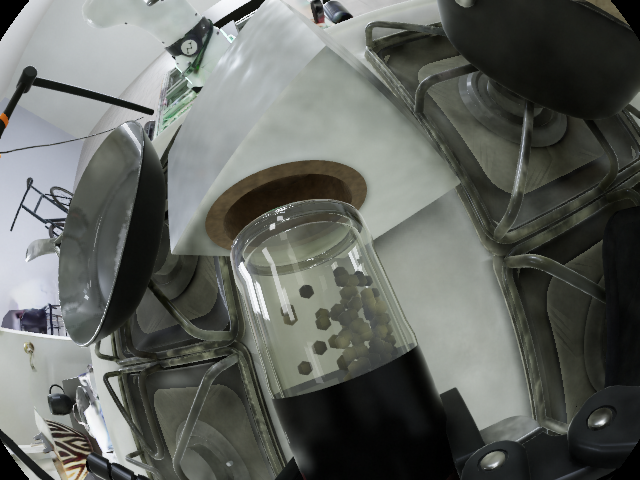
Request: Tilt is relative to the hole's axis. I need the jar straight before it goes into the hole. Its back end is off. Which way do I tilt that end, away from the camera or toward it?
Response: Away from the camera.
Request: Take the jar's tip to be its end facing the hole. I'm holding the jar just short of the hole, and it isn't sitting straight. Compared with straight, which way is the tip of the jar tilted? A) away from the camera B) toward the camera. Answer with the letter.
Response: A
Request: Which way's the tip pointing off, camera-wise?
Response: Away from the camera.
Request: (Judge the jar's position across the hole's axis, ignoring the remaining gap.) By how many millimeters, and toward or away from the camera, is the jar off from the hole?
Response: 5.1 mm toward the camera.
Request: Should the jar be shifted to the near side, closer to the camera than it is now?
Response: No
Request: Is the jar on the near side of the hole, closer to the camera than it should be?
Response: Yes
